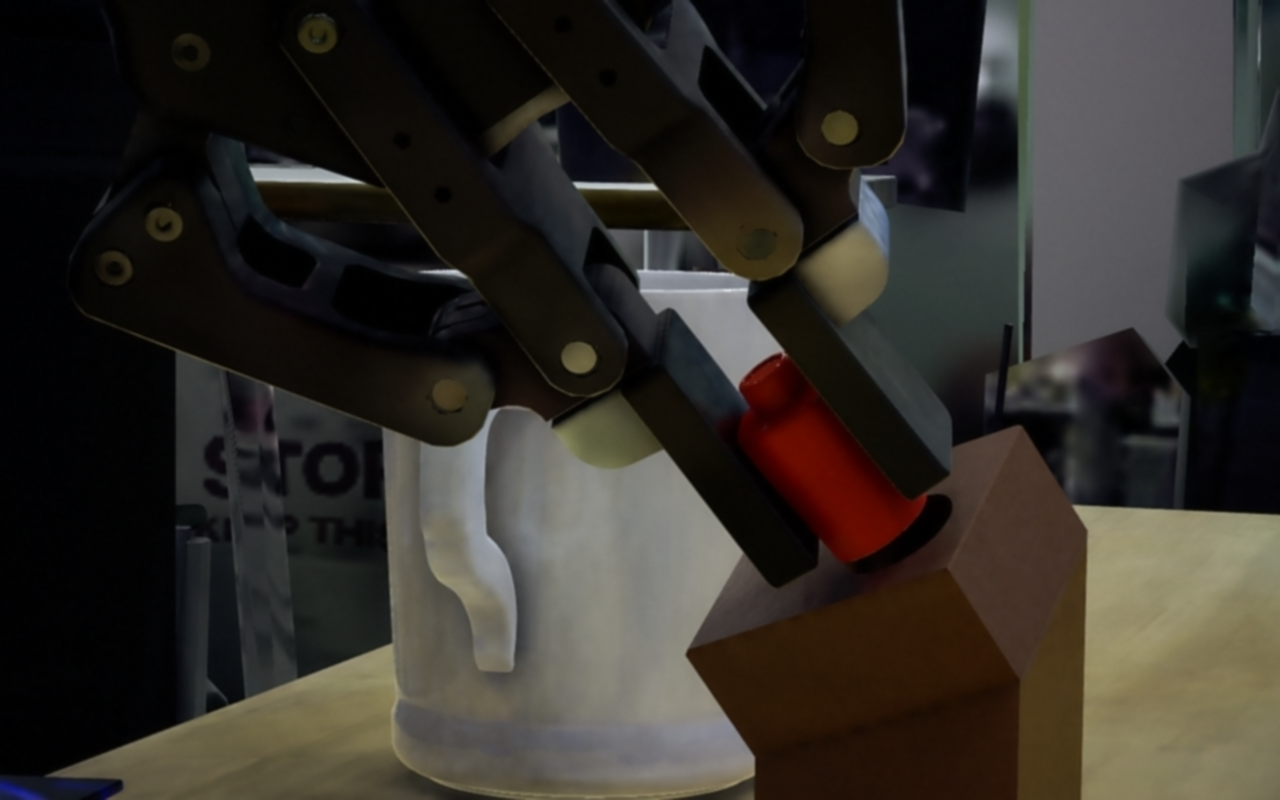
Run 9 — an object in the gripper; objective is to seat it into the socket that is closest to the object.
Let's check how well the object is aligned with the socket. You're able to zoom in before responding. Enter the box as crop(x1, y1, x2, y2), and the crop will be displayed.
crop(650, 290, 1030, 670)
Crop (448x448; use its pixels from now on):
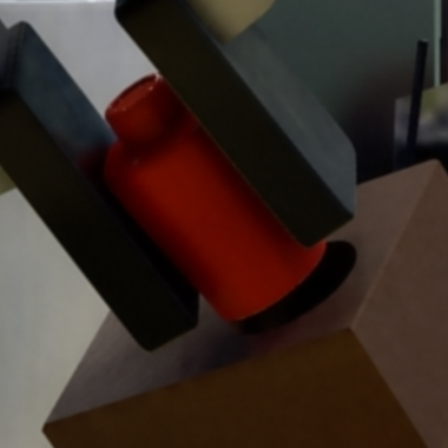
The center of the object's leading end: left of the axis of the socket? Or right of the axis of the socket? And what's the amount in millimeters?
1 mm left
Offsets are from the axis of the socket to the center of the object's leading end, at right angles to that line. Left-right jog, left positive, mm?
-1 mm
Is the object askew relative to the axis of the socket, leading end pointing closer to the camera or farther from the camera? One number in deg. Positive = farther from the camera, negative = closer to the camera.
-4.6
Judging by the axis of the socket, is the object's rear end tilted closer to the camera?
No
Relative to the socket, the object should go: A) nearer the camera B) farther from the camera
B
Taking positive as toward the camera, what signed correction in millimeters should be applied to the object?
-3 mm
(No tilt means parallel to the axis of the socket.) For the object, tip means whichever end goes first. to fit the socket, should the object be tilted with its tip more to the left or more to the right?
left
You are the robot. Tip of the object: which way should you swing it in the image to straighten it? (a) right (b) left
b
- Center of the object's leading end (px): (273, 279)
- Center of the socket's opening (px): (292, 286)
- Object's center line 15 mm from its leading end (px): (200, 182)
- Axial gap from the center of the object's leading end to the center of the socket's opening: 3 mm
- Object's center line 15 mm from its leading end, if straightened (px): (208, 180)
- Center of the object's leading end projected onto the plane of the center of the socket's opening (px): (288, 302)
